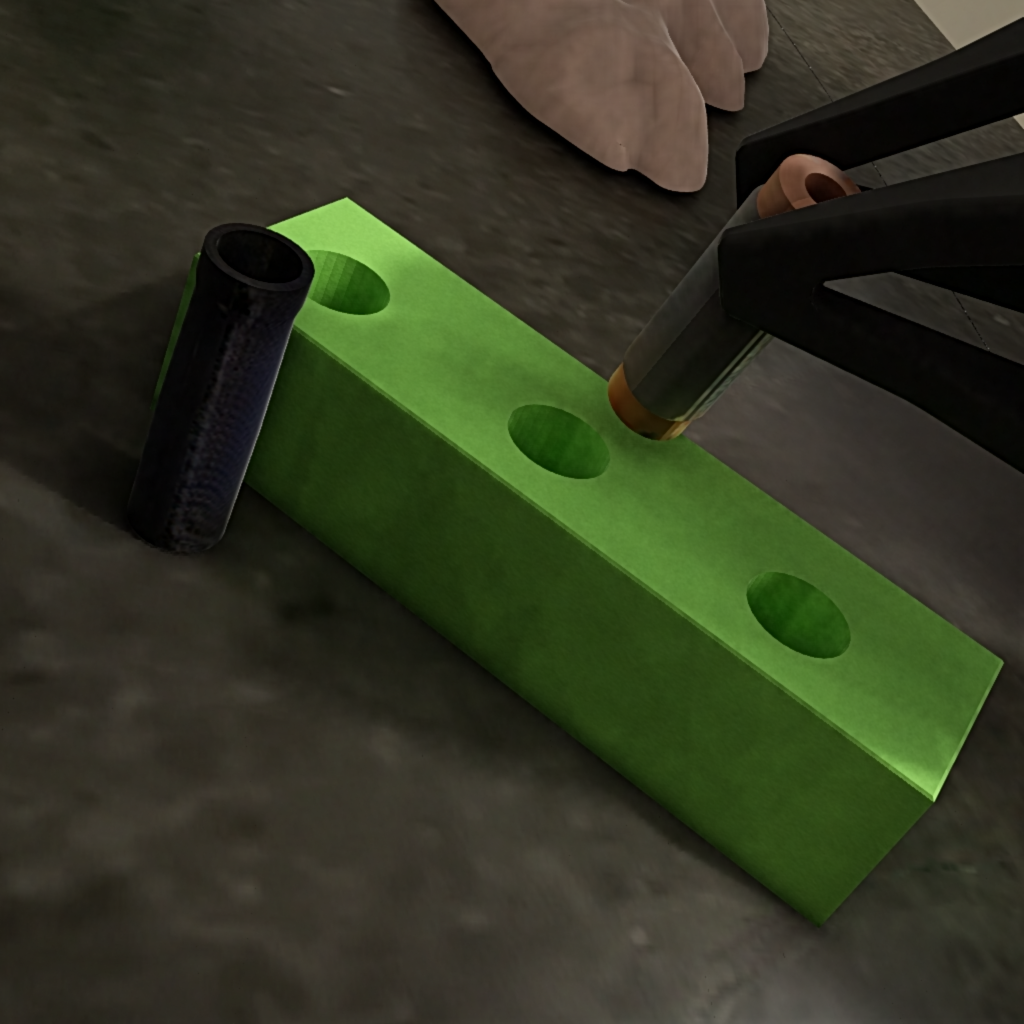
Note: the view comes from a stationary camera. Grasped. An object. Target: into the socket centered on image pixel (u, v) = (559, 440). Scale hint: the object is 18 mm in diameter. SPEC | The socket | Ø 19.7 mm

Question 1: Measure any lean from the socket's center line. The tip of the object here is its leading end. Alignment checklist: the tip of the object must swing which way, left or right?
right

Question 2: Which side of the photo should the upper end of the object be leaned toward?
The left.

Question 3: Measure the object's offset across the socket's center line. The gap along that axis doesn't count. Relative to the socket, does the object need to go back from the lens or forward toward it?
Forward toward the lens, 15.3 mm.

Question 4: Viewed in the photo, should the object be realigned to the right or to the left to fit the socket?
Left

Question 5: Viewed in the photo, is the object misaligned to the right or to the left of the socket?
Right

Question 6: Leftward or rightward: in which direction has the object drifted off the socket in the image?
Rightward

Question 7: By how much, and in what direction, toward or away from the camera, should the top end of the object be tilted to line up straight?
13.2° away from the camera
